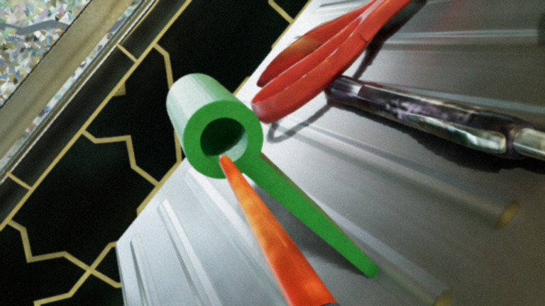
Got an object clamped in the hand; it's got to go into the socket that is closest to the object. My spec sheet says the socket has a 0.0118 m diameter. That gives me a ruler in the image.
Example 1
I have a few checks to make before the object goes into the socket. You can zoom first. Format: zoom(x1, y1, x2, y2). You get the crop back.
zoom(140, 80, 300, 240)
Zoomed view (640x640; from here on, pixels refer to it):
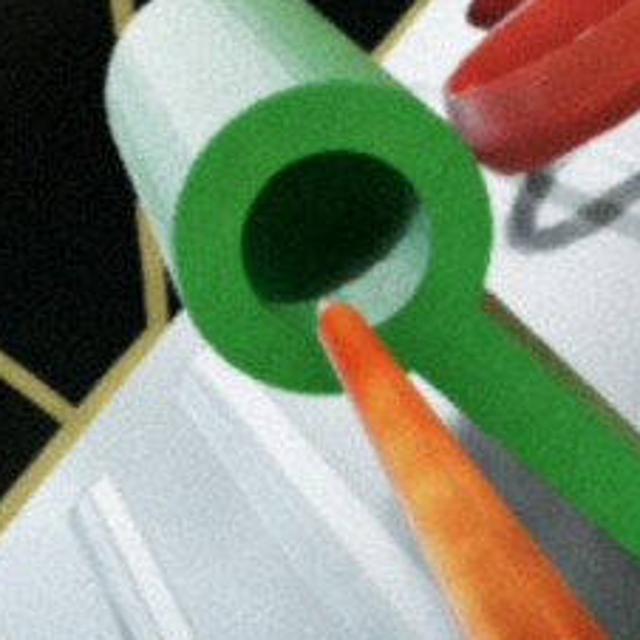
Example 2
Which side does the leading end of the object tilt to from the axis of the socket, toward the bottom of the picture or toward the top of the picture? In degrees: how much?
21° up
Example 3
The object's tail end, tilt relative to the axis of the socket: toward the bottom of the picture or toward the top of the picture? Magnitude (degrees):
21° down
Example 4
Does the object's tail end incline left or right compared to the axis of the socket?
right
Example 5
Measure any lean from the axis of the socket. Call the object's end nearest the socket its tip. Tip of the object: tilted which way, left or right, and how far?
11° to the left
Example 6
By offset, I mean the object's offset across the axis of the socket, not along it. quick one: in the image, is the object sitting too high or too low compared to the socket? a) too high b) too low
b
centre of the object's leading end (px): [320, 295]
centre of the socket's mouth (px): [337, 243]
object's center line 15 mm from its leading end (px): [418, 452]
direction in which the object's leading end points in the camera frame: [-0.44, -0.59, 0.68]
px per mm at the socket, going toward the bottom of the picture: 15.7
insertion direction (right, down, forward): [-0.28, -0.28, 0.92]
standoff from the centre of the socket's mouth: 1.4 mm
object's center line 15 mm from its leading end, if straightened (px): [370, 372]
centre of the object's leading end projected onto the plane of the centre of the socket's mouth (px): [316, 288]
